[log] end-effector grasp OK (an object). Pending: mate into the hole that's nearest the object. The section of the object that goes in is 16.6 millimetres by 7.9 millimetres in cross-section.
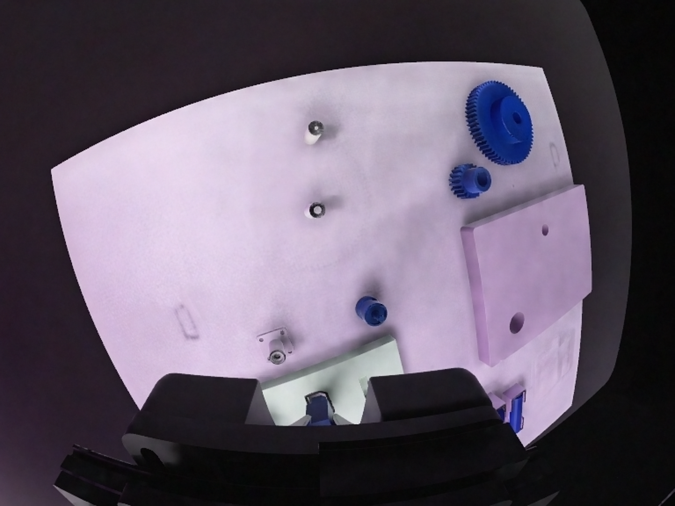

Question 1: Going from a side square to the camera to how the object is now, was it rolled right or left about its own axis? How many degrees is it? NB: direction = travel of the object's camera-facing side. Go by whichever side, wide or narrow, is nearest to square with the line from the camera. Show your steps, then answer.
Across its leading end, its midline runs from [316, 408] to [329, 405]
Square to the camera, that would run from [316, 406] to [329, 406]
So it's rolled about 18° left
So: 18° left
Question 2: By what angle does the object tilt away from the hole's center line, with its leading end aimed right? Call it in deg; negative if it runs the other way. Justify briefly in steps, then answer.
Leading end at [322, 406]
10 mm back along its center line: [323, 417]
If it were straight, that would be at [326, 416]
The difference has a component of 3.5 px left
At about 1.82 px/mm, that's 3.5 / 1.82 = 1.9 mm
Its tail end leans asin(1.9 / 10) = 11° that way, so its leading end points right
So: +11
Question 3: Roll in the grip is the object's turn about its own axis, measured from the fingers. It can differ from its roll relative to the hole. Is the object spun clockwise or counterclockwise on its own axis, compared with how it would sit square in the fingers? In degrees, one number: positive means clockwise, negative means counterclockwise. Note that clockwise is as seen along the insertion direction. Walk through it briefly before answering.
Across its leading end, its midline runs from [316, 408] to [329, 405]
Square in the fingers, that would run from [316, 406] to [329, 406]
So it's rolled about 17° counterclockwise
So: -17
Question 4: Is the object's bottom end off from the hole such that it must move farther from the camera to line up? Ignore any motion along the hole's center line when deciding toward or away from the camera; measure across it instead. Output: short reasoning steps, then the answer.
Leading end at [322, 406], hole at [320, 406]
Gap along the axis ≈ 5.1 mm
Pushed straight in, it lands at [321, 402]
Its miss has a component of 3.9 px closer to the camera
Scale that way ≈ 1.31 px/mm
Offset = 3.9 / 1.31 = 3.0 mm
So: yes
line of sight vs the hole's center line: 37°
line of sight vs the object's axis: 37°
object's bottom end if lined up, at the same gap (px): [322, 411]
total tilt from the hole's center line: 11°
